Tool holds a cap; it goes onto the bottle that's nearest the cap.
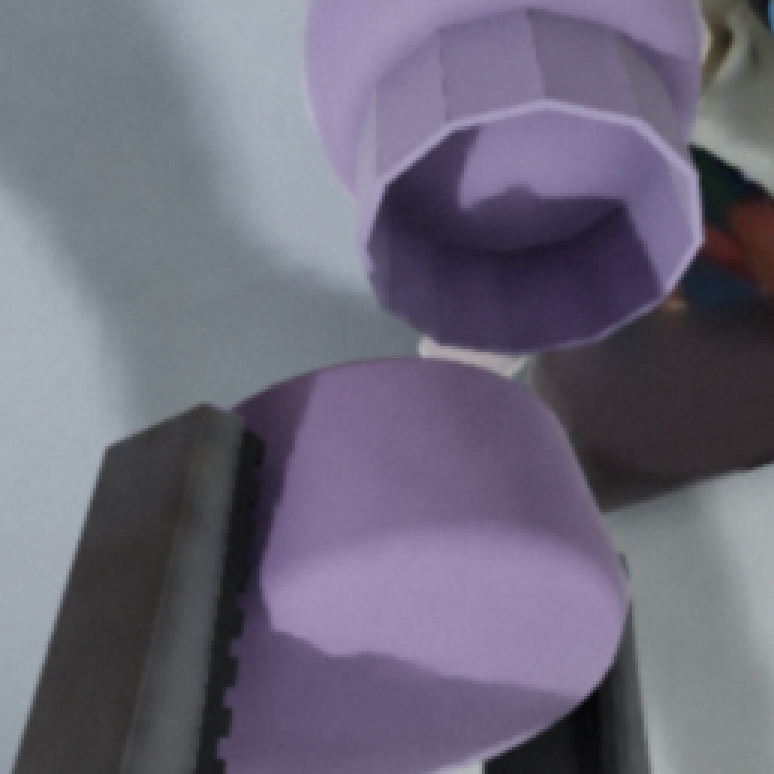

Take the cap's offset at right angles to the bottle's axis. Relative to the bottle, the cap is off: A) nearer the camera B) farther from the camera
B
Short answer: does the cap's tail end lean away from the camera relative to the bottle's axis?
no
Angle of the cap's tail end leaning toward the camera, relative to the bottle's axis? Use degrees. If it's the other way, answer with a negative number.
2
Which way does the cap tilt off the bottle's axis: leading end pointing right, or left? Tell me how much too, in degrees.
left, 11°
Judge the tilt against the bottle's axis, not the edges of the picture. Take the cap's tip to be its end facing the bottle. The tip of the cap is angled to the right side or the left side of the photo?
It is angled to the left side.
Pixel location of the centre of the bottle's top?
[530, 244]
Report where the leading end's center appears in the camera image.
[363, 500]
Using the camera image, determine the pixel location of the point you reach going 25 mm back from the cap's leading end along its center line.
[403, 682]
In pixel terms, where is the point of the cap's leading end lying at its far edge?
[384, 604]
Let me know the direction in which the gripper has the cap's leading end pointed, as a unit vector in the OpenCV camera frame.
[-0.22, -0.64, 0.73]
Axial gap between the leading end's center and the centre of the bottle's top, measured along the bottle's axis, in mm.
30.6 mm
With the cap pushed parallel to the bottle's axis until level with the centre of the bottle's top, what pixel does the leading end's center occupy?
[364, 328]
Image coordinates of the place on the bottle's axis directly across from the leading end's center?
[560, 417]
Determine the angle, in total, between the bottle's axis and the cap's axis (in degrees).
11°
